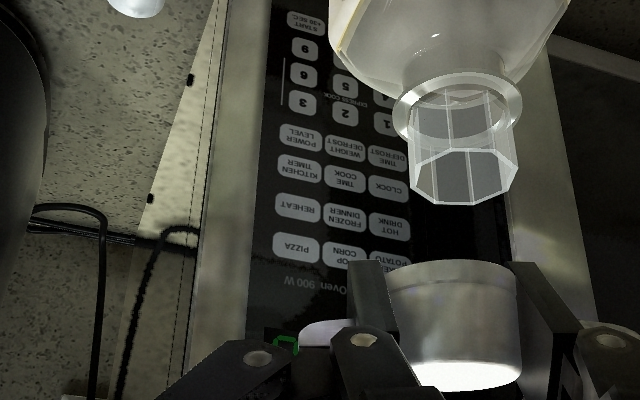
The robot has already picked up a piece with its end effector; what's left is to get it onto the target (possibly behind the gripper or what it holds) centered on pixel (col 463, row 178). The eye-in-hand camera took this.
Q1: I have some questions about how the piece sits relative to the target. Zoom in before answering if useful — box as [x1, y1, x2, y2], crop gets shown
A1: [300, 50, 630, 380]
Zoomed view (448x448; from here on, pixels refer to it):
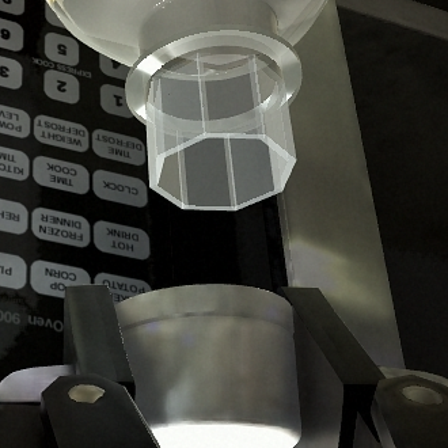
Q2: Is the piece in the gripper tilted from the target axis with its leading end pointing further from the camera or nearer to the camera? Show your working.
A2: If it were straight, the piece would be seen about 65° from end-on
It's seen about 71° from end-on
Its rear end leans 71 - 65 = 6° further from the camera, so its leading end points nearer to the camera
So: nearer
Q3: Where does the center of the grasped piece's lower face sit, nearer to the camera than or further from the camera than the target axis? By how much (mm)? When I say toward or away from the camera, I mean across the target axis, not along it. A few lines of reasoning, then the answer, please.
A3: Leading end at [195, 317], target at [221, 174]
Gap along the axis ≈ 26.9 mm
Pushed straight on, it lands at [185, 182]
Its miss has a component of 5.1 px further from the camera
Scale that way ≈ 2.98 px/mm
Offset = 5.1 / 2.98 = 1.7 mm
So: further, 1.7 mm
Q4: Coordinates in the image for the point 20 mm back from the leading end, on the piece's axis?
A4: [204, 436]
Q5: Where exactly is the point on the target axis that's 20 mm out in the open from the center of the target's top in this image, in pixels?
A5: [231, 273]
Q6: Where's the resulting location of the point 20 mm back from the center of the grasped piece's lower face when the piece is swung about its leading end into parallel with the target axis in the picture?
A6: [204, 433]
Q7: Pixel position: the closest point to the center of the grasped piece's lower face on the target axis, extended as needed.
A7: [234, 310]
